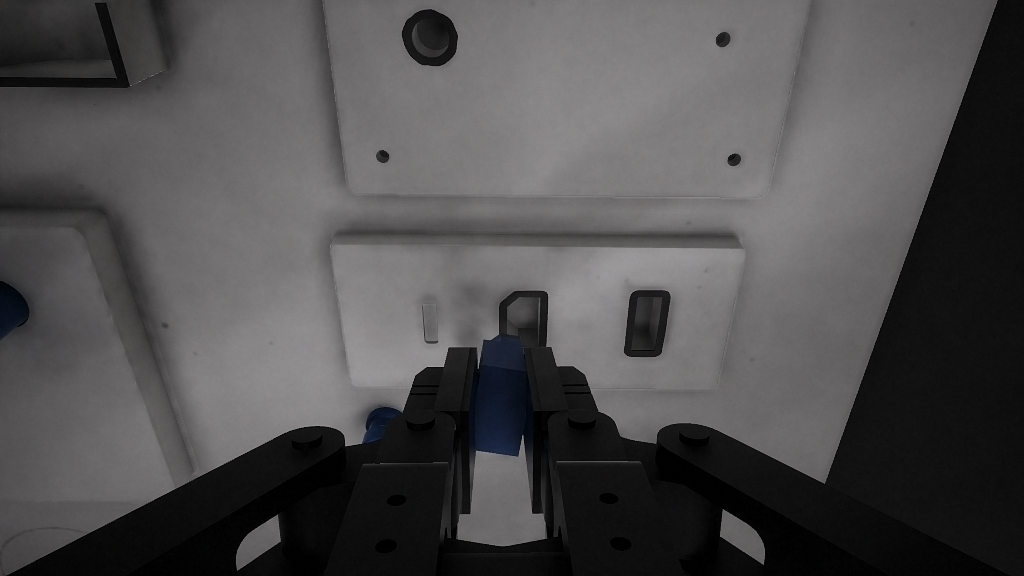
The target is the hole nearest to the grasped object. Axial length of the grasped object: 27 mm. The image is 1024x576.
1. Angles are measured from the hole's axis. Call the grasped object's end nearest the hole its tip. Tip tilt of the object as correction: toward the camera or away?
As correction, the tip should be tilted 15° toward the camera.

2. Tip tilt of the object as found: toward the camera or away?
As found, the tip is tilted 15° away from the camera.

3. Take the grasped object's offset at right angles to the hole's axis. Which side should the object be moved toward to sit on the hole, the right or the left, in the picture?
right

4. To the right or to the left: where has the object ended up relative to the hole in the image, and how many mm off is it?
To the left, 6.3 mm

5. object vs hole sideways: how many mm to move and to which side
6.3 mm, right

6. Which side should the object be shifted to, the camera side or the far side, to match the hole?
The far side, 3.1 mm.
